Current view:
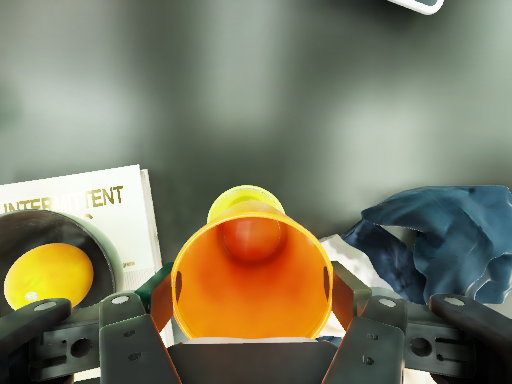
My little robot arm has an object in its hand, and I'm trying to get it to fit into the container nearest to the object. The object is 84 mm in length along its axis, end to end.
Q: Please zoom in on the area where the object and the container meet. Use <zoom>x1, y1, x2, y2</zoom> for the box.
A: <zoom>160, 120, 360, 320</zoom>
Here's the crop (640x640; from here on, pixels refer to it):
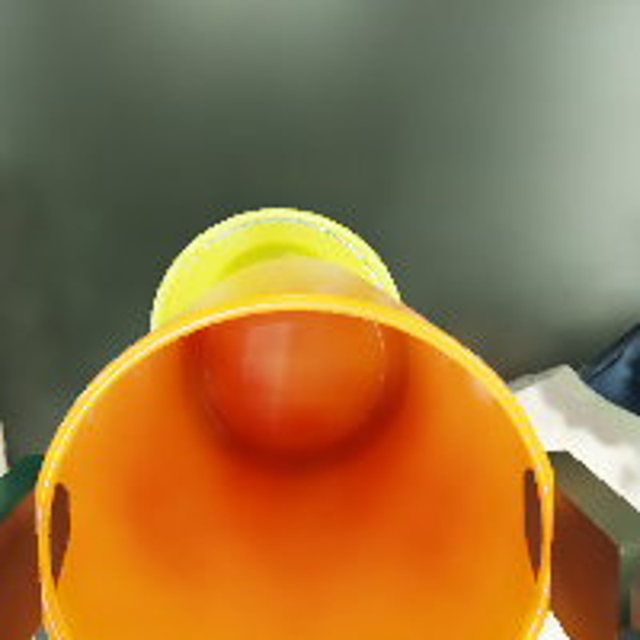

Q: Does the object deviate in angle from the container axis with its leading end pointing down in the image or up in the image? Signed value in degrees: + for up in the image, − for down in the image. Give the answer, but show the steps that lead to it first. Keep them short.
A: Leading end at [294, 363]
50 mm back along its center line: [295, 451]
If it were straight, that would be at [299, 405]
The difference has a component of 47.2 px down in the image
At about 5.33 px/mm, that's 47.2 / 5.33 = 8.9 mm
Its back end leans asin(8.9 / 50) = 10° that way, so its leading end points up in the image
So: 10

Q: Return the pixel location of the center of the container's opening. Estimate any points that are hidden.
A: [278, 336]

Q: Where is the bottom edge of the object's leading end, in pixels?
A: [294, 459]

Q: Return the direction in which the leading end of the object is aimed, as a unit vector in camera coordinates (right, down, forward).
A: [-0.02, -0.16, 0.99]

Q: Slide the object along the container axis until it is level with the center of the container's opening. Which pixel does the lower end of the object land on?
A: [291, 343]
